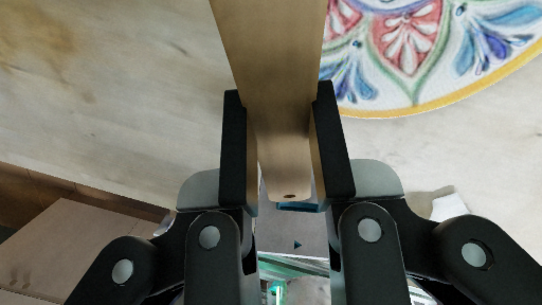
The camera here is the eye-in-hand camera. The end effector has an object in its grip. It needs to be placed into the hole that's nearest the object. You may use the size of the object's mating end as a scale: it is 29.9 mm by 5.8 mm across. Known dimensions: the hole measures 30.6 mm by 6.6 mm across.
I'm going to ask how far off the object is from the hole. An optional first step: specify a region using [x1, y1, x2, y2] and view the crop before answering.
[220, 110, 360, 250]
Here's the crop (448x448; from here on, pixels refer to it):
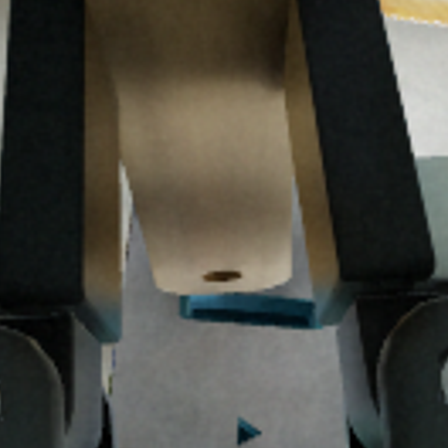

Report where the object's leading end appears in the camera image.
(223, 281)

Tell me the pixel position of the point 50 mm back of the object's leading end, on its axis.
(216, 198)

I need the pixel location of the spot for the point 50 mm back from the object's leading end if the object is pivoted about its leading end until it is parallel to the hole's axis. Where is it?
(223, 201)

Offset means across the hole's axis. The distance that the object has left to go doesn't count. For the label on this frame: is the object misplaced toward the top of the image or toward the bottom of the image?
Top

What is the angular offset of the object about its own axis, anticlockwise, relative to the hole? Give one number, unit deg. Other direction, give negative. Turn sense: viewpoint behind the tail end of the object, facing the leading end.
8

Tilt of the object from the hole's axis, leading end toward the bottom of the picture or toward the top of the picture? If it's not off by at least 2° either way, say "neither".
neither

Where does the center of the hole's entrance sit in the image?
(251, 309)

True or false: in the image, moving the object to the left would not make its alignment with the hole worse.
False

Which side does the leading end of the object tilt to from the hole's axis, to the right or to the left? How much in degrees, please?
right, 1°

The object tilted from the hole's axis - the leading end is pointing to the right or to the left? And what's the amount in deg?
right, 1°

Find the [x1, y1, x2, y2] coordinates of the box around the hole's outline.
[187, 293, 316, 327]

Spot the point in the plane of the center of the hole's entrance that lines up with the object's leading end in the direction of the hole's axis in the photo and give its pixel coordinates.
(222, 291)

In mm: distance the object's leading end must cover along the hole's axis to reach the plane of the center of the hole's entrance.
Hard to tell when looking along the axis: roughly 5 to 25 mm. A look from the side would settle it.

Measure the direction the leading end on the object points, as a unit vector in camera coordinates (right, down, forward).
[0.09, 0.46, 0.88]

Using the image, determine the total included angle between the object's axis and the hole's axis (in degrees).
1°
